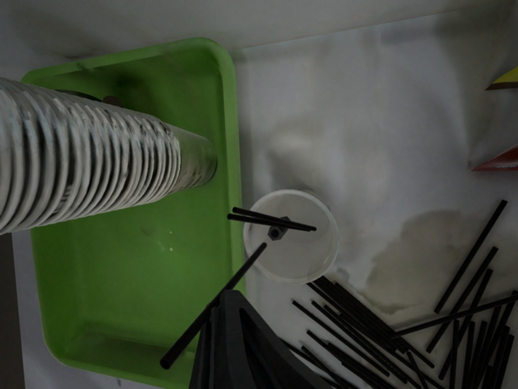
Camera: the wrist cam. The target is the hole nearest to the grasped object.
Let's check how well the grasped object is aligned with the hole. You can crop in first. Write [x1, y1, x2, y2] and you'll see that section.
[190, 190, 290, 290]
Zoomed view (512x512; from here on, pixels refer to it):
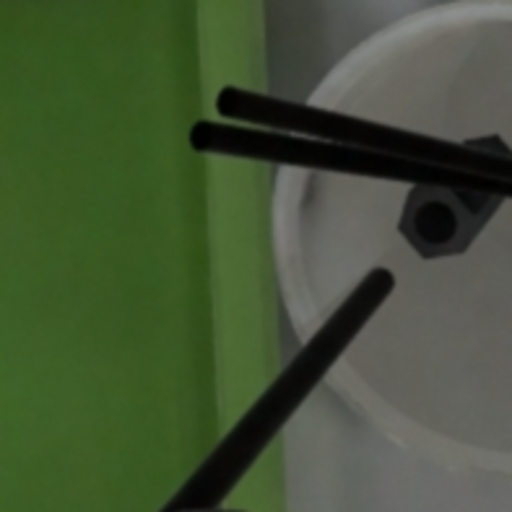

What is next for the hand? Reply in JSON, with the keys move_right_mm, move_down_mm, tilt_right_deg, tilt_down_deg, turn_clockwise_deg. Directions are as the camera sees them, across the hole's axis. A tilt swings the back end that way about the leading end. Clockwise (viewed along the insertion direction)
{"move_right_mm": 0.0, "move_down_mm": 0.1, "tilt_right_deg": 2, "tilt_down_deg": -4, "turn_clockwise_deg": 0}
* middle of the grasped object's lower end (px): [380, 281]
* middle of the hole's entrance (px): [435, 222]
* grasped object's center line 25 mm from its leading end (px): [324, 348]
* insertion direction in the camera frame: [0.28, -0.10, 0.95]
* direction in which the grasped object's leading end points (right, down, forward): [0.31, -0.17, 0.94]
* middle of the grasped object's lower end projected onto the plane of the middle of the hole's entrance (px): [435, 222]
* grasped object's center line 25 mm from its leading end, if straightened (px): [329, 336]
